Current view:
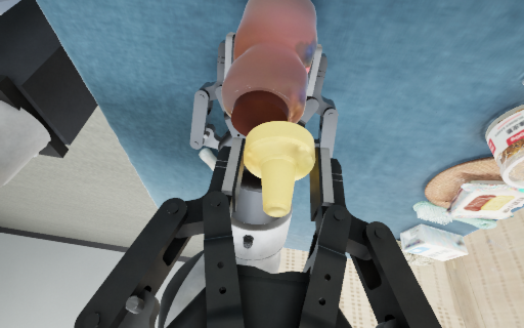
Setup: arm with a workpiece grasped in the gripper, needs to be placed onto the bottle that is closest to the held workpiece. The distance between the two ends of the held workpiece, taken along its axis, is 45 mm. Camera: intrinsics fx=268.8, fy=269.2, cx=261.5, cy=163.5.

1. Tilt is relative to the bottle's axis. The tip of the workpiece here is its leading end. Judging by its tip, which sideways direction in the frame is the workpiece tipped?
Left

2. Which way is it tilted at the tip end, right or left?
left

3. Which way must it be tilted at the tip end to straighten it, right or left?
right

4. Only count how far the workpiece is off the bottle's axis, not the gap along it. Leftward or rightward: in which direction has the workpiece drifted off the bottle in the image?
Rightward
